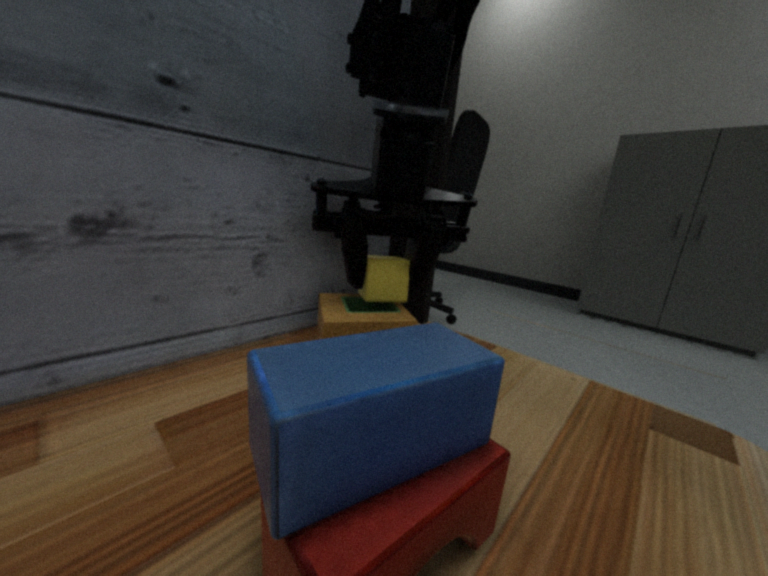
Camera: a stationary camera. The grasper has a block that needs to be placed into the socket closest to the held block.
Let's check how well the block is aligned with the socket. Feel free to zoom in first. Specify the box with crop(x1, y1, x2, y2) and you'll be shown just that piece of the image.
crop(320, 220, 440, 340)
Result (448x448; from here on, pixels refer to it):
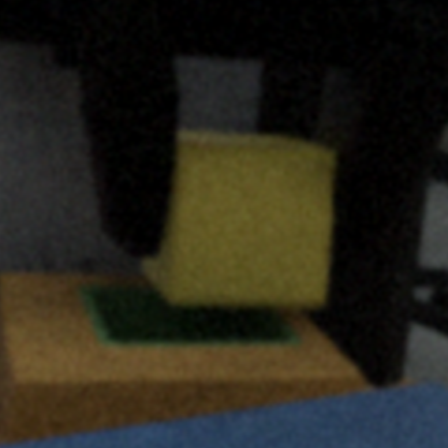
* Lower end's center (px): (230, 292)
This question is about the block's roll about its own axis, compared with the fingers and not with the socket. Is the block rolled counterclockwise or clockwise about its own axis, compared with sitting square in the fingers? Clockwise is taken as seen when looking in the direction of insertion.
Counterclockwise
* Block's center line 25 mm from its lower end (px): (239, 164)
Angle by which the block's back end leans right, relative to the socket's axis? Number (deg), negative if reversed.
0
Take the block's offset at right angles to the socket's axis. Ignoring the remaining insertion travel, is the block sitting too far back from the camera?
Yes.
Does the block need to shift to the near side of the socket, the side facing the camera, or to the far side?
near
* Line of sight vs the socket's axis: 72°
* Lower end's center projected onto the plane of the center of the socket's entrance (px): (229, 299)
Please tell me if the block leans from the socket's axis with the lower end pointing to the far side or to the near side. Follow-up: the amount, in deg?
Near side, 5°
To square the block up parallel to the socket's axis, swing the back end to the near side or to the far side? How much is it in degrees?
Near side, 5°
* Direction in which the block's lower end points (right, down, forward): [-0.08, 0.98, 0.17]
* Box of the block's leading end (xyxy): [141, 275, 326, 310]
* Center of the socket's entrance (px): (185, 313)
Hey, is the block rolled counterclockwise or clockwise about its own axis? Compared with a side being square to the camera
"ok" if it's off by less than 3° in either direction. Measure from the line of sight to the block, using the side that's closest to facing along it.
Counterclockwise
